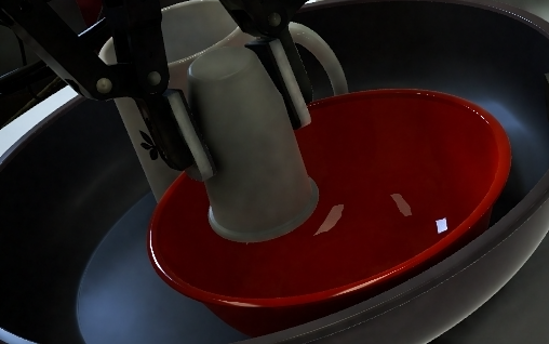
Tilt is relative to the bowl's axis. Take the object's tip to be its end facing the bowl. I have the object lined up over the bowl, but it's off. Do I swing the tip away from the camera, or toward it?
Toward the camera.
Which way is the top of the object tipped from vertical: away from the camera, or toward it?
toward
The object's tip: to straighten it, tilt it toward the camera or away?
Toward, by 4°.
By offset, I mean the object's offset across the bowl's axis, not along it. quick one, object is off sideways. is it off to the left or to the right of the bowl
to the left
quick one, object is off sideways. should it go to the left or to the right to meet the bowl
to the right
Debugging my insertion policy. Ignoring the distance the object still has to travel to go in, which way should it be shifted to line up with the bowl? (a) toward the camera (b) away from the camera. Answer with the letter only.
b
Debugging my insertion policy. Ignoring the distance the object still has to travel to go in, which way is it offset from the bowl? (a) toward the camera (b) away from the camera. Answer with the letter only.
a
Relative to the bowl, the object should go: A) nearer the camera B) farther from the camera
B
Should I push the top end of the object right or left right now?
Left
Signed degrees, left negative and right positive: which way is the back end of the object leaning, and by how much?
+3°
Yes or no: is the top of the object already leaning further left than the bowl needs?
no
